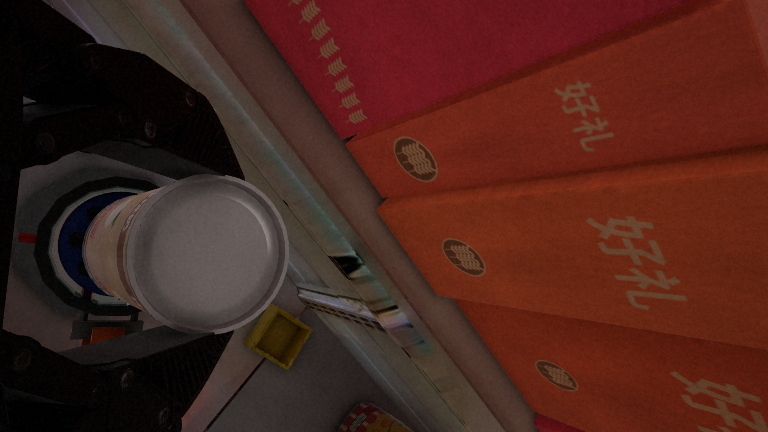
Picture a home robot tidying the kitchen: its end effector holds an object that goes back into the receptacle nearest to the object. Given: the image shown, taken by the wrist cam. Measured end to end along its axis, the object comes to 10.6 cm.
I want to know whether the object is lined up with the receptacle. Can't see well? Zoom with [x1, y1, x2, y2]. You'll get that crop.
[0, 110, 290, 400]
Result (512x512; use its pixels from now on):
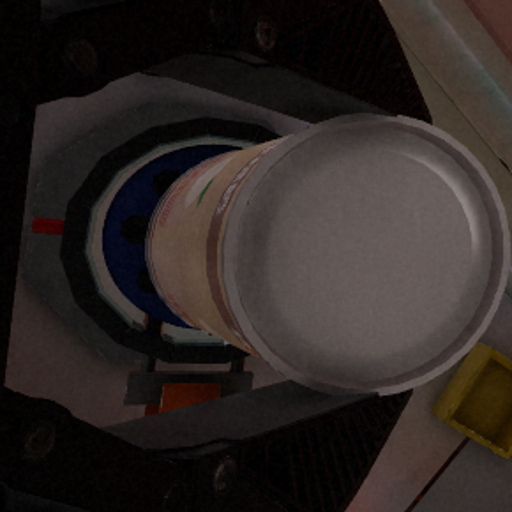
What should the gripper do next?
Swing the object's back end 8 degrees left, pivoting on its leading end. Shift the object 11.9 mm left and 1.4 mm up in the image. Then slide it straight in.
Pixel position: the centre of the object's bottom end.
(259, 244)
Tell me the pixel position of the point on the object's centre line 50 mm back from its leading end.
(306, 247)
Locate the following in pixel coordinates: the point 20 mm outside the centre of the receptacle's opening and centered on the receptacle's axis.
(219, 240)
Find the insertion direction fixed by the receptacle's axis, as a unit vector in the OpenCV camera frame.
[-0.55, 0.04, 0.84]
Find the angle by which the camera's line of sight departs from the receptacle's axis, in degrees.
3 degrees
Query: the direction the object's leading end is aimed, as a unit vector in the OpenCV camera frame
[-0.66, 0.04, 0.75]
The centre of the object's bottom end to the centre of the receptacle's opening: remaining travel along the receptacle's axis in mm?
Can't tell exactly when looking along the axis: roughly 0 to 18 mm. A look from the side would settle it.
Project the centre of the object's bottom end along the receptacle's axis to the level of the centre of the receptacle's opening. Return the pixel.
(257, 244)
